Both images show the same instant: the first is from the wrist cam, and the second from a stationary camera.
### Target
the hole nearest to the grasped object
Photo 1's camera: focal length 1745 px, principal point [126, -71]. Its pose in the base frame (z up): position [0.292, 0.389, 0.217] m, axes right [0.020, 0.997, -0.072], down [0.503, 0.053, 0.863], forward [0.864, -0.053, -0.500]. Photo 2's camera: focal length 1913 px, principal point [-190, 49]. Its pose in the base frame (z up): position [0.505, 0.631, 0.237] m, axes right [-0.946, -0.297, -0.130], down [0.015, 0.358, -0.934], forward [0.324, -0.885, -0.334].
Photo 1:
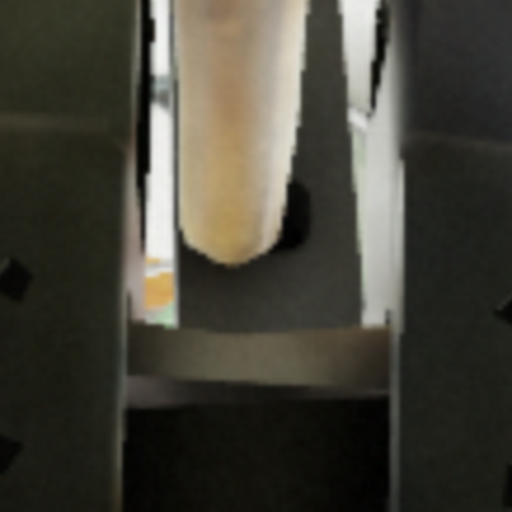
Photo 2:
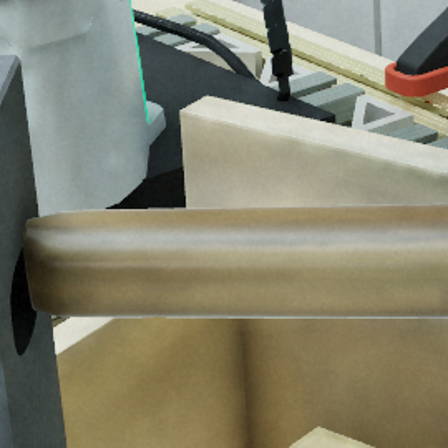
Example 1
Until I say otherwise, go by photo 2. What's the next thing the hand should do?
Move the grasped object 5 mm toward the bottom of the picture and 3 mm nearer to the camera. Then guide it straight in.

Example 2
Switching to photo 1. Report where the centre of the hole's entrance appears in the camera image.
[259, 212]

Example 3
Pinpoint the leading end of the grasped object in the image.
[230, 225]

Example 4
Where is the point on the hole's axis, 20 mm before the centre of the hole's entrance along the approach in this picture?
[265, 165]

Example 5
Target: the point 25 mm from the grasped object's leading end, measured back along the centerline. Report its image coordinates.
[234, 170]

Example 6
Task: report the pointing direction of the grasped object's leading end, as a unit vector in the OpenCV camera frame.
[0.03, 0.48, 0.87]

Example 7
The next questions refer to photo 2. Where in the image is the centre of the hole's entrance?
[24, 297]

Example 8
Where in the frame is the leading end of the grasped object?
[31, 264]

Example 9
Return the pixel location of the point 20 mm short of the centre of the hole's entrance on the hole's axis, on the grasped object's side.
[168, 300]

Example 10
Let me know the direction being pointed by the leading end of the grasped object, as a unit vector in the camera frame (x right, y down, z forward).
[-0.95, 0.04, 0.32]

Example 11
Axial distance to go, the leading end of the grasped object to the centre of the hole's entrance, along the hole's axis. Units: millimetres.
0 mm

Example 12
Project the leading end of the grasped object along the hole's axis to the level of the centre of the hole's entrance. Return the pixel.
[29, 264]

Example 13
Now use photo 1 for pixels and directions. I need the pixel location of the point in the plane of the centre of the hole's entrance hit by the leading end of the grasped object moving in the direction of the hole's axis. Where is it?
[230, 226]

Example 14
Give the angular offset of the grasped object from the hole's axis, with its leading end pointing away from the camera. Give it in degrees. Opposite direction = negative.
+1.2
